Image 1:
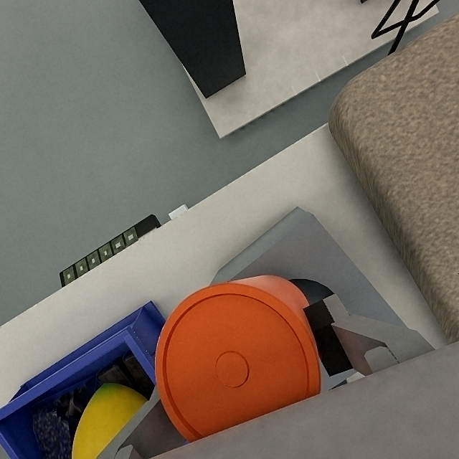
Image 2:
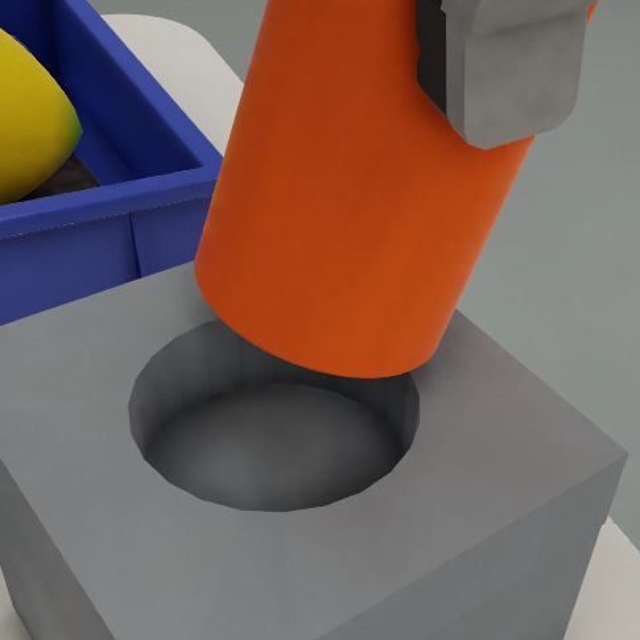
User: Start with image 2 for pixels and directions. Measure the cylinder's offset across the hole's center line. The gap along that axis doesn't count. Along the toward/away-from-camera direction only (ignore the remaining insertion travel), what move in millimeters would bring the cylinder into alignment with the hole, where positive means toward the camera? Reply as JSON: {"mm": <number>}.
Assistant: {"mm": 18.1}
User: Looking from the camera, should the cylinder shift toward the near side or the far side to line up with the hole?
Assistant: Near side
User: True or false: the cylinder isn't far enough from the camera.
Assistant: False
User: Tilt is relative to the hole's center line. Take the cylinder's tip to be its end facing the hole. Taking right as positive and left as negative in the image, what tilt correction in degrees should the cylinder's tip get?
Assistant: 16°
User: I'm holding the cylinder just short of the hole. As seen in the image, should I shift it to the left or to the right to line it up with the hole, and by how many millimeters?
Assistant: To the left, 7.6 mm
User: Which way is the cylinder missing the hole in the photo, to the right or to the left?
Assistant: It's missing it to the right.
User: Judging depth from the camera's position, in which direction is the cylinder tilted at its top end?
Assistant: Away from the camera's position
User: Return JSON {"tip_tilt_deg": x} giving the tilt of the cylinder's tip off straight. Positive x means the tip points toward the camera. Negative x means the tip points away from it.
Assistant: {"tip_tilt_deg": 6}
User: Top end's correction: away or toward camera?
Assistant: toward
